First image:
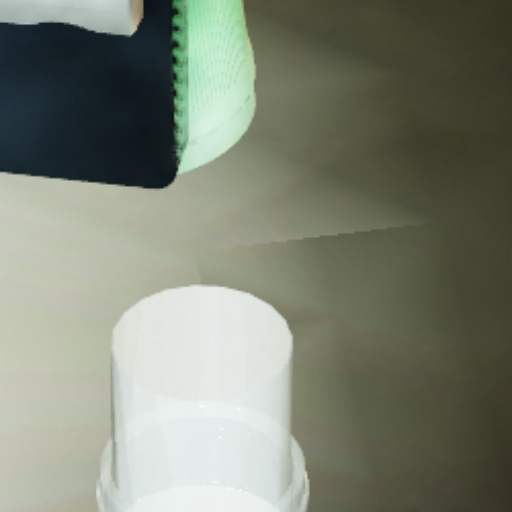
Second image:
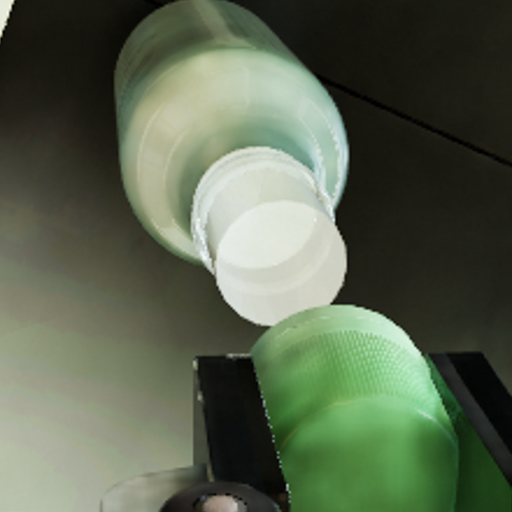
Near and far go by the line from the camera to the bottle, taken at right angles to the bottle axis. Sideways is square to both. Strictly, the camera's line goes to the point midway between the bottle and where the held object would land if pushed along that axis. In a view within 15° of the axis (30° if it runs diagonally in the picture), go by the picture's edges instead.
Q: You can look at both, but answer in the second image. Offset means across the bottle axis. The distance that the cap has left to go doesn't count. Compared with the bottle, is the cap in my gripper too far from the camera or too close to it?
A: It's too far from the camera.

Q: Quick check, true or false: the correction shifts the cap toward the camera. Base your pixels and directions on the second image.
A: True

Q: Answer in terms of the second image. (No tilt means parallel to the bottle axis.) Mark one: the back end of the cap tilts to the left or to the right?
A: left

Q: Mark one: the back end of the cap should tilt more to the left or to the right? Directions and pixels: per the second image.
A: right

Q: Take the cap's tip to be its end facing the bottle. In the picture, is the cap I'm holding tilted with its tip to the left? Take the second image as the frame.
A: No

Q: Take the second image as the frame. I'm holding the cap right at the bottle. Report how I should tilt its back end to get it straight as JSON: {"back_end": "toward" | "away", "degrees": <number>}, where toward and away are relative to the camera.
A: {"back_end": "toward", "degrees": 7}

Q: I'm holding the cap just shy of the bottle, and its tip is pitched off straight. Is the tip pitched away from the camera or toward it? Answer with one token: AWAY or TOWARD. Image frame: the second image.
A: TOWARD

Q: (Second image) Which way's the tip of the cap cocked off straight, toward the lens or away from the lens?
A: Toward
